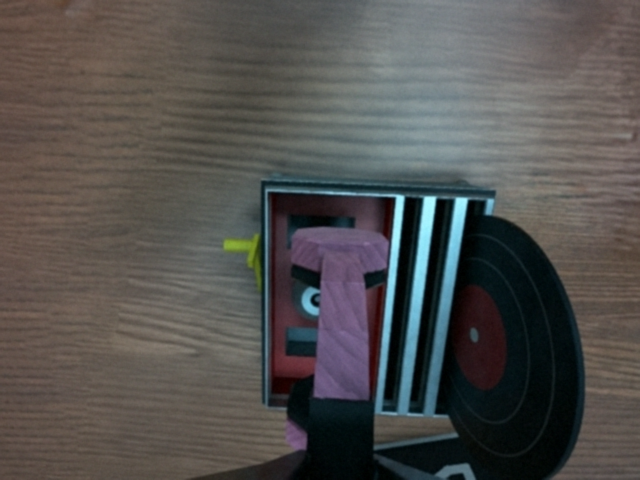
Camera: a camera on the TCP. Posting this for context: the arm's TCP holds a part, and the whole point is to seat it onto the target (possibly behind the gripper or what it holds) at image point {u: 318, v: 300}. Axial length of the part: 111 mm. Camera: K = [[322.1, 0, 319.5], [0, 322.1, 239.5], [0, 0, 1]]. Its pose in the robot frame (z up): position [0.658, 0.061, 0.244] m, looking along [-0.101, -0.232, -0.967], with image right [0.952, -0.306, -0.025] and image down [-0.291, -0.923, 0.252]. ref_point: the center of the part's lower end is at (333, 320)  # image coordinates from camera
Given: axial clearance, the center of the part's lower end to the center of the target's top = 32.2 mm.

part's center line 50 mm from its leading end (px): (334, 369)
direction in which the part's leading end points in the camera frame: [0.03, -0.17, 0.98]
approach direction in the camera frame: [0.03, -0.25, 0.97]
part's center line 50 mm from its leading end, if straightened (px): (335, 377)
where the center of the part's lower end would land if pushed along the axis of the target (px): (332, 296)
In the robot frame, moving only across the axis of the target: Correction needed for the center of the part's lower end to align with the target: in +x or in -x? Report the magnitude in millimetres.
-x, 10.3 mm
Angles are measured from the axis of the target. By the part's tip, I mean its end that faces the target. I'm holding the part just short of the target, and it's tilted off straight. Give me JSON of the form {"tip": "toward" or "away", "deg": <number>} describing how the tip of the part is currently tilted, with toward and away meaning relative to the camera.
{"tip": "away", "deg": 5}
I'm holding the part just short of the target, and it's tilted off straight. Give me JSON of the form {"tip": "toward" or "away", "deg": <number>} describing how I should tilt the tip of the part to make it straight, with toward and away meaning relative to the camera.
{"tip": "toward", "deg": 5}
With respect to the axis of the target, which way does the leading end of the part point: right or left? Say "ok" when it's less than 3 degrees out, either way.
ok
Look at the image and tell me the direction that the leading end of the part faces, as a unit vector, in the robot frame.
[-0.02, -0.08, -1.00]
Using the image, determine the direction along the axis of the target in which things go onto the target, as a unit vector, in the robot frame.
[0.00, 0.00, -1.00]
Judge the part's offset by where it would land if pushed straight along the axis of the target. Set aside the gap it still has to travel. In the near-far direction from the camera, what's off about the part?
It's too near the camera.
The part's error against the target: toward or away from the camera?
Toward
